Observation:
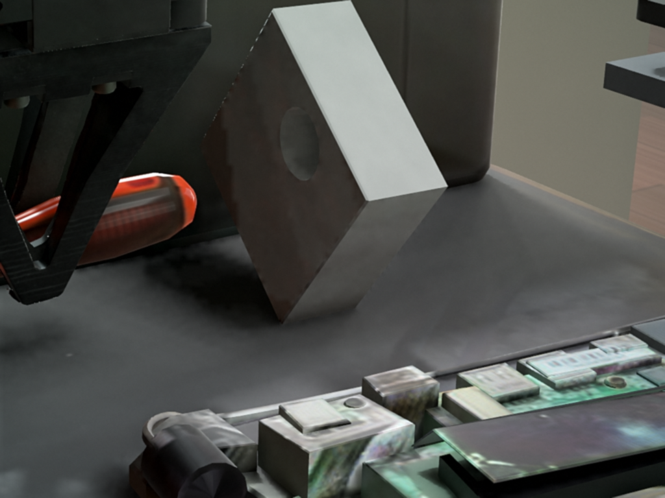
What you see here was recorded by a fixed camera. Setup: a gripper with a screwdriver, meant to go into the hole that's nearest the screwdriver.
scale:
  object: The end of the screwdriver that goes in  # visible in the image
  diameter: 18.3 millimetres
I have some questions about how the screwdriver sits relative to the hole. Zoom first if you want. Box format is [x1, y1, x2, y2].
[60, 20, 440, 400]
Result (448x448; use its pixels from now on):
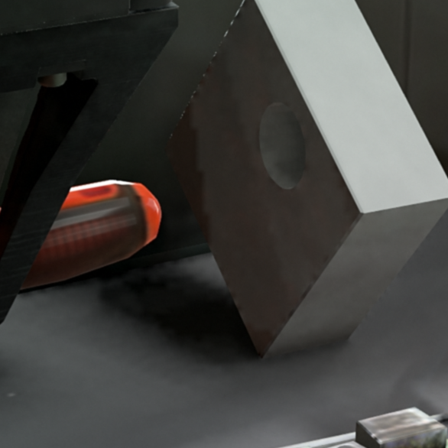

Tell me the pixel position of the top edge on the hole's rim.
(274, 102)

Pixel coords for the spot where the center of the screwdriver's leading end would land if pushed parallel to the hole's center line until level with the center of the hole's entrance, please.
(281, 186)

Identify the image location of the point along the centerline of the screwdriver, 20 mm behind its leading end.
(74, 230)

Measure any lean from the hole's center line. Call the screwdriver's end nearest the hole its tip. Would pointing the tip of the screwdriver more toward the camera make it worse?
Yes

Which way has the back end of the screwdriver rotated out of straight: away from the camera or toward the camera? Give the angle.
Away from the camera, 3°

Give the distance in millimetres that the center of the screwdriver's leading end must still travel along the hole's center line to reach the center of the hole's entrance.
33.4 mm

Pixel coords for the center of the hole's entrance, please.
(282, 145)

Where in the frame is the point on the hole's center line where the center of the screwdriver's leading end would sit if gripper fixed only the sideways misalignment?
(154, 166)

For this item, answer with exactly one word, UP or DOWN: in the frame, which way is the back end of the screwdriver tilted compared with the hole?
DOWN

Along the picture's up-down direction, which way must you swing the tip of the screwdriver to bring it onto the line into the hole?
Downward

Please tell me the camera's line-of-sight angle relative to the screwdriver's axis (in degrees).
66 degrees

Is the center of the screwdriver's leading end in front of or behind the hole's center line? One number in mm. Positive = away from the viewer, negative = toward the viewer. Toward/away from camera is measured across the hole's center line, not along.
3.1

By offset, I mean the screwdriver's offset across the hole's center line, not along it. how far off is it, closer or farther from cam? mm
farther, 3.1 mm

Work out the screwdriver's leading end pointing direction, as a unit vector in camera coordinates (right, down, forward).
[0.85, -0.25, 0.46]

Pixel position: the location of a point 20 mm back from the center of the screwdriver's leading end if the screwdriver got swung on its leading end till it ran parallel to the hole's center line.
(74, 222)

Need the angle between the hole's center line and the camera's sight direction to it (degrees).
59 degrees

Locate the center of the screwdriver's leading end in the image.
(155, 208)

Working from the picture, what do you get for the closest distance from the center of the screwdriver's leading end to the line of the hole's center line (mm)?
9.8 mm
